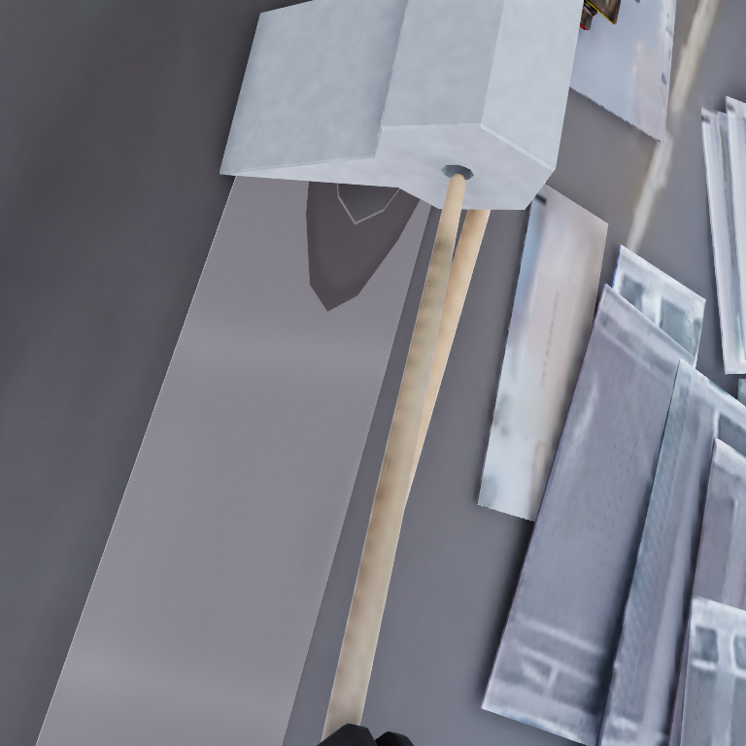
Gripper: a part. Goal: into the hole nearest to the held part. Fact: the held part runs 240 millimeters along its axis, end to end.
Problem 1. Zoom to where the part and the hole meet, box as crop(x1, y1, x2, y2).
crop(390, 100, 590, 300)
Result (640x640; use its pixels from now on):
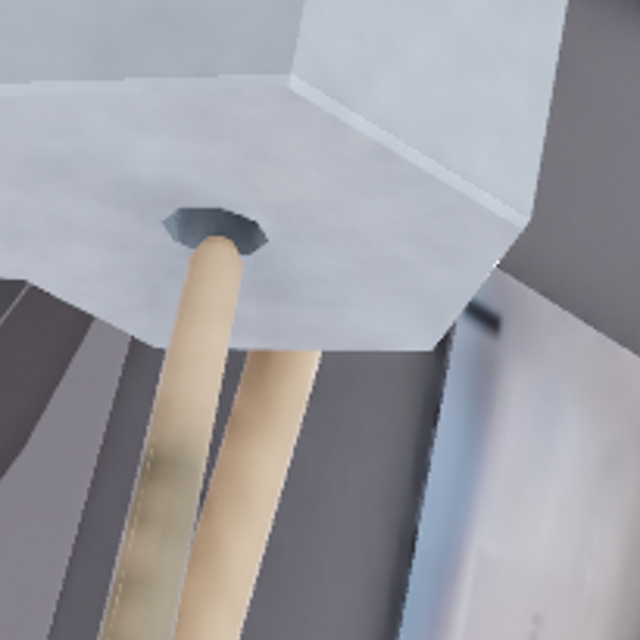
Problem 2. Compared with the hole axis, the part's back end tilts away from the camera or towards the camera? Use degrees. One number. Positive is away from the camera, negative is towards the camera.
-8
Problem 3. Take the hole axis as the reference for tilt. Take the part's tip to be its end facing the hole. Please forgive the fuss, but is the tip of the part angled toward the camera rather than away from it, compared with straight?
No
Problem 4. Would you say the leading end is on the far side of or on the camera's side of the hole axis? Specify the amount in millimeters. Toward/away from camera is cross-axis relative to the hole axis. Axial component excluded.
2.4 mm to the camera's side
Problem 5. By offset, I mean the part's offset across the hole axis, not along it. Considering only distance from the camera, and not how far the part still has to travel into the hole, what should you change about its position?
Move it farther from the camera
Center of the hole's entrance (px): x=215, y=231
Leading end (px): x=219, y=245
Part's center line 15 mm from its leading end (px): x=171, y=467
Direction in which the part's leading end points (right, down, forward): [0.21, -0.91, 0.35]
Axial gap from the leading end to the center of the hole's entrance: 2.0 mm
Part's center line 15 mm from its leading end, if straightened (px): x=173, y=483
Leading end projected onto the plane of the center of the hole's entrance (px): x=225, y=214
